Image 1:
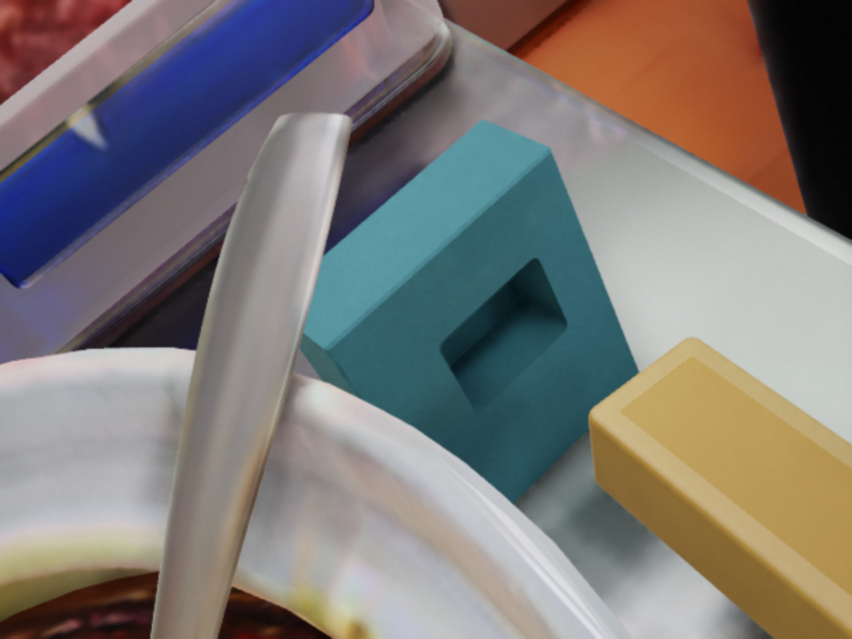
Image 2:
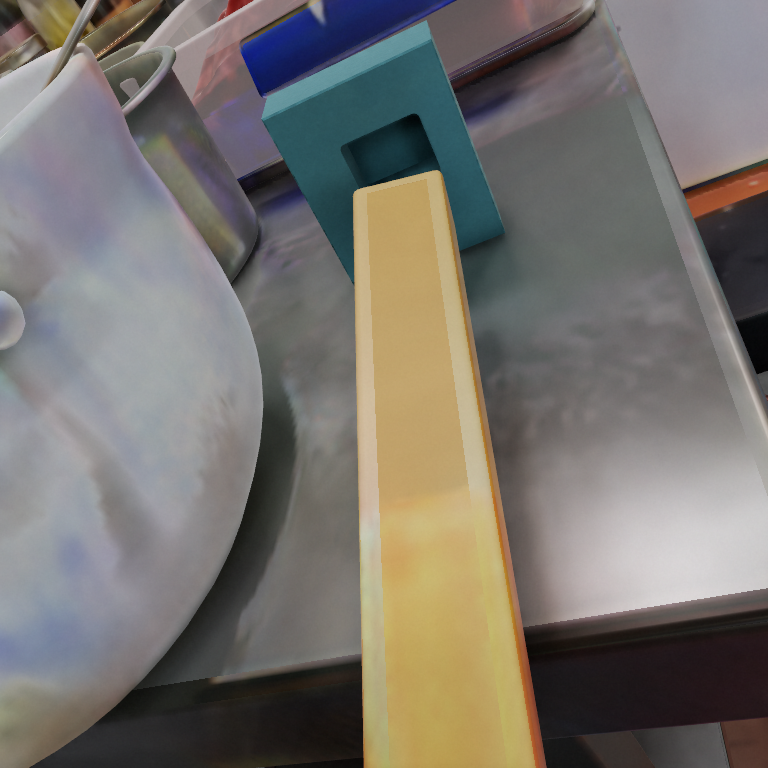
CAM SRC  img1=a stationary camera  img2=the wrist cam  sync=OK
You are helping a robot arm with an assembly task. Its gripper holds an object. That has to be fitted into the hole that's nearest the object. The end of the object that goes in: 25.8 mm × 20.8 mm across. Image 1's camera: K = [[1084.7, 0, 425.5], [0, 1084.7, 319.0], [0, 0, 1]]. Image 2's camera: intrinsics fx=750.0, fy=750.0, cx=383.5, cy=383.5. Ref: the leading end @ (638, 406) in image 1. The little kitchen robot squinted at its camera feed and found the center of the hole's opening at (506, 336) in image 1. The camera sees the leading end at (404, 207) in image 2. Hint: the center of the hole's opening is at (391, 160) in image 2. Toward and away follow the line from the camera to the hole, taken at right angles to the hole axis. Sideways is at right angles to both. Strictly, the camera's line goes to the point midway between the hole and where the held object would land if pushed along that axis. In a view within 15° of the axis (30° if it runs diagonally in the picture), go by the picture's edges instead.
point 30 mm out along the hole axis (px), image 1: (613, 403)
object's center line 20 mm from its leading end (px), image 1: (725, 473)
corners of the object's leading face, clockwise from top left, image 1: (582, 410), (689, 329), (689, 402), (590, 480)
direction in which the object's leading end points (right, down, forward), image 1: [-0.60, -0.51, 0.62]
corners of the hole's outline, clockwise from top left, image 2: (338, 146), (417, 111), (442, 172), (367, 204)
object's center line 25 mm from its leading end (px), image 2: (409, 262)
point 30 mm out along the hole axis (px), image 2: (394, 202)
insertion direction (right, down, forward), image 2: [-0.03, -0.64, 0.77]
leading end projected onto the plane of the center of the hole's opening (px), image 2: (399, 159)
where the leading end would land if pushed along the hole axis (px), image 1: (516, 330)
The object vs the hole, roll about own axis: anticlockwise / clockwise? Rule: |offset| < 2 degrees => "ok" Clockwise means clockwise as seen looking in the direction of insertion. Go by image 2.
clockwise
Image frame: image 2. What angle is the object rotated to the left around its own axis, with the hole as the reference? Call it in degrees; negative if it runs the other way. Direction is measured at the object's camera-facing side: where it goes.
-8.8
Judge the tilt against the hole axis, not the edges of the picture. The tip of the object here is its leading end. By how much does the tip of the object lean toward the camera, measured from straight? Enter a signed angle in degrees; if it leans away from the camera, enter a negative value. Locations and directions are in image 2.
8.6°
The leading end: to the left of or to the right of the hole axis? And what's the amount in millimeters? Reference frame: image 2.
right, 2.6 mm
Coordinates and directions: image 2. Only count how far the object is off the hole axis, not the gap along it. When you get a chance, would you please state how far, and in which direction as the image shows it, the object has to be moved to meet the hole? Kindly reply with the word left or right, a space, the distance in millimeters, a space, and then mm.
left 2.6 mm
